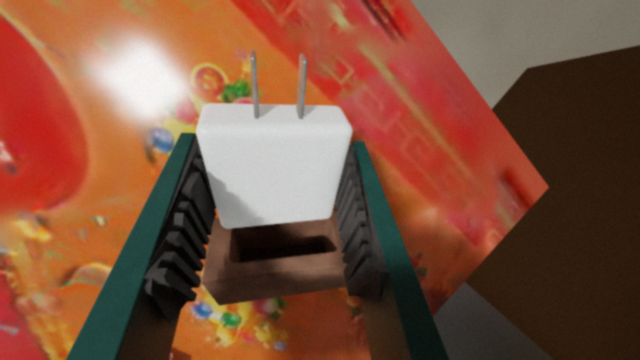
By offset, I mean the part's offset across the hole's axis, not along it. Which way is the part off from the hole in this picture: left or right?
left
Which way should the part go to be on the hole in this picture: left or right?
right
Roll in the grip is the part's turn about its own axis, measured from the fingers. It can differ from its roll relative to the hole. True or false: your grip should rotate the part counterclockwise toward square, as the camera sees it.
False
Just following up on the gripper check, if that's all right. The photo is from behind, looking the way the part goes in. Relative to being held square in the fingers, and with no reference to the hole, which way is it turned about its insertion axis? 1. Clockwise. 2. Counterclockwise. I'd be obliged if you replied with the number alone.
2
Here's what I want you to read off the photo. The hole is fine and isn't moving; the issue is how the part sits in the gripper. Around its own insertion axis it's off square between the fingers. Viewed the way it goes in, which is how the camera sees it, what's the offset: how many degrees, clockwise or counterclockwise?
6 degrees counterclockwise
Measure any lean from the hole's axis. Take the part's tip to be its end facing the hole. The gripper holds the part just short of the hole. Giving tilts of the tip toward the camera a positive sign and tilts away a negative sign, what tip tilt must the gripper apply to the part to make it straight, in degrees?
-5°
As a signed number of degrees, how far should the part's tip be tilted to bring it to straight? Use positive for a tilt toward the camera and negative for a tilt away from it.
-5°
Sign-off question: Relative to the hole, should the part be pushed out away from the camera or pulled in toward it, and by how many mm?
In toward the camera, 8.2 mm
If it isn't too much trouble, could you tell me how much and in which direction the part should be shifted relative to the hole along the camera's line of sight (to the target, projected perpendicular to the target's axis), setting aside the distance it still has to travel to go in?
8.2 mm toward the camera
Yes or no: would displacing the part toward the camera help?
Yes
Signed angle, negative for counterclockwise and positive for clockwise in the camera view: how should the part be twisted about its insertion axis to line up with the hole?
2°
